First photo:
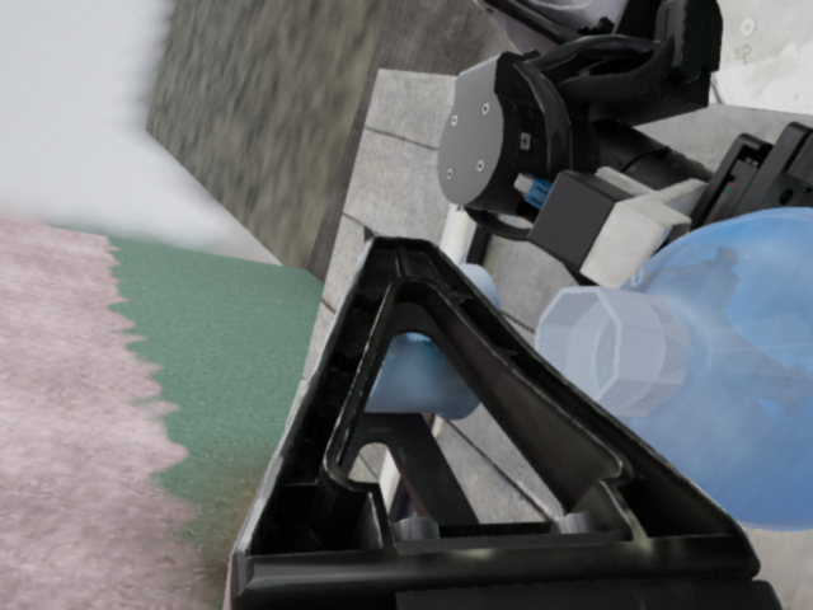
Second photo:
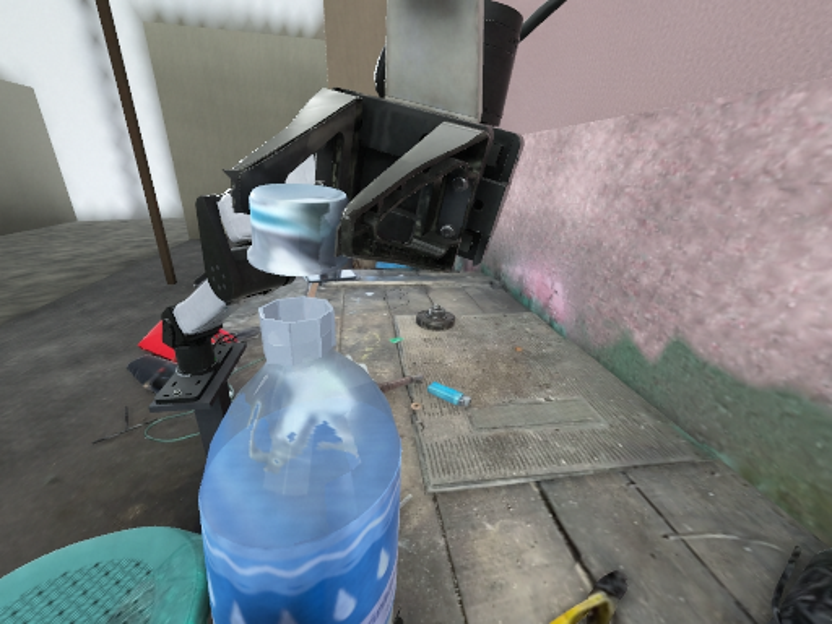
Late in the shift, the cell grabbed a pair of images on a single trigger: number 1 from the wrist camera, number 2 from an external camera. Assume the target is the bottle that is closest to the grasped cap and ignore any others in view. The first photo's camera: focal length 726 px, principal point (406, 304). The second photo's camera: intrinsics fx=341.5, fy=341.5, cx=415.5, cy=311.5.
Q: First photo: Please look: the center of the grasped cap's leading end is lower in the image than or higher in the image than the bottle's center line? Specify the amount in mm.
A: lower, 2.0 mm
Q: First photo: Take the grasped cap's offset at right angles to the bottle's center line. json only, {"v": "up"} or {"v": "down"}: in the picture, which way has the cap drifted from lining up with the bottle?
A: {"v": "down"}
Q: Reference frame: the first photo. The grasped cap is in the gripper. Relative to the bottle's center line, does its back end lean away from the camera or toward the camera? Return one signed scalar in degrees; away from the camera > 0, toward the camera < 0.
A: +8
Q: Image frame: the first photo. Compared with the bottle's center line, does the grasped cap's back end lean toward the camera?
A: no
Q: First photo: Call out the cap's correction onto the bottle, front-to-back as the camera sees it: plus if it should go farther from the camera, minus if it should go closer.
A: -9.4 mm
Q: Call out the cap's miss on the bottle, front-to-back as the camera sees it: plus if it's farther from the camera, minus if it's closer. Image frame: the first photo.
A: +9.4 mm
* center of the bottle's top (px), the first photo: (574, 347)
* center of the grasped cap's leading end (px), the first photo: (460, 341)
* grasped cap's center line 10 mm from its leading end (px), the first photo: (416, 336)
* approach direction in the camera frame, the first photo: [0.87, 0.13, 0.48]
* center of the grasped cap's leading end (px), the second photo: (300, 255)
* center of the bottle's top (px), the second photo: (296, 307)
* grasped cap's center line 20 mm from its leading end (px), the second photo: (296, 196)
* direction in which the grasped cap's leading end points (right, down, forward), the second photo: [-0.10, 0.87, 0.49]
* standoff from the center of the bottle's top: 22.7 mm
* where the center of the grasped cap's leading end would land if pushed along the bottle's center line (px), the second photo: (305, 316)
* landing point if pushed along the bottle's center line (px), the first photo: (544, 352)
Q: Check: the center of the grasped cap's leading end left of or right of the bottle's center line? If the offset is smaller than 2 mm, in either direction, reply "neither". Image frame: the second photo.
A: right
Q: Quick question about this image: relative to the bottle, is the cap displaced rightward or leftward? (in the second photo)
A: It's displaced rightward.
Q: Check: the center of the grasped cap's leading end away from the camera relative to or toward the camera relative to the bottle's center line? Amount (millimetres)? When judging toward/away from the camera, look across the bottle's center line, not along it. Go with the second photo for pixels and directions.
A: toward, 9.1 mm
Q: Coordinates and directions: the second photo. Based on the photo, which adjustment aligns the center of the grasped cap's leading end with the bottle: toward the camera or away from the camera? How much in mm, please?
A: away, 9.1 mm
